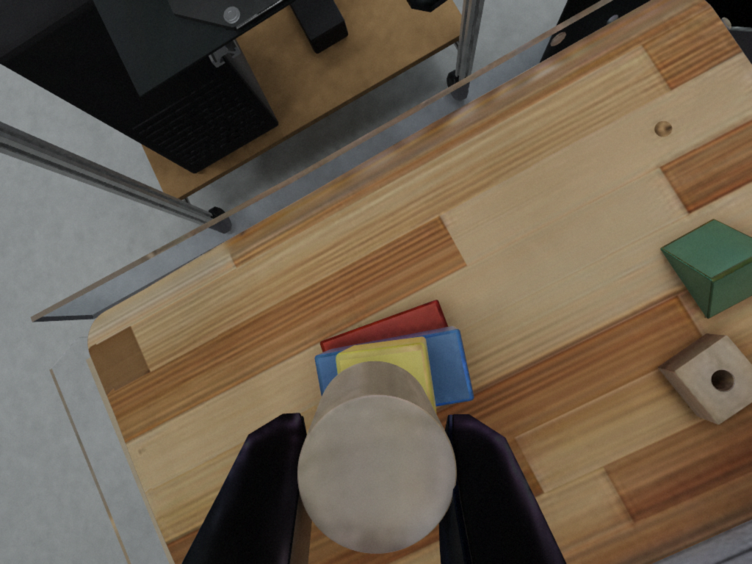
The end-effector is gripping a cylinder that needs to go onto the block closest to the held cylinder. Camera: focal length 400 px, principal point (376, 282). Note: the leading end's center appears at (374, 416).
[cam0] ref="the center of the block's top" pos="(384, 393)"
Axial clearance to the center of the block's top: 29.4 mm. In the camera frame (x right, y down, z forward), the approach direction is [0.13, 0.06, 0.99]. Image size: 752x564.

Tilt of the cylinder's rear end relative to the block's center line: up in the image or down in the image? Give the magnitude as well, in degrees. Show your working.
Leading end at (374, 416)
20 mm back along its center line: (376, 451)
If it were straight, that would be at (360, 443)
The difference has a component of 7.1 px down in the image
At about 5.11 px/mm, that's 7.1 / 5.11 = 1.4 mm
Its rear end leans asin(1.4 / 20) = 4° that way, so its leading end points up in the image
Final answer: Down, 4 degrees
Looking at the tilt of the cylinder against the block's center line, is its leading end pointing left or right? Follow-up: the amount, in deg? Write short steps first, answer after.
Leading end at (374, 416)
20 mm back along its center line: (376, 451)
If it were straight, that would be at (360, 443)
The difference has a component of 15.0 px right
At about 4.94 px/mm, that's 15.0 / 4.94 = 3.0 mm
Its rear end leans asin(3.0 / 20) = 9° that way, so its leading end points left
Final answer: Left, 9 degrees
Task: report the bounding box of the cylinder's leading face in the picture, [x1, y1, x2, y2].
[318, 360, 430, 472]
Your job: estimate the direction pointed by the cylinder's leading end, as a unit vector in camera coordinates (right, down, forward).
[-0.02, -0.01, 1.00]
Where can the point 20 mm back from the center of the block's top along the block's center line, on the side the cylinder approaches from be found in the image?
(377, 408)
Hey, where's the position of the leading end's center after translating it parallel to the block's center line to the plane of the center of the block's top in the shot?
(386, 392)
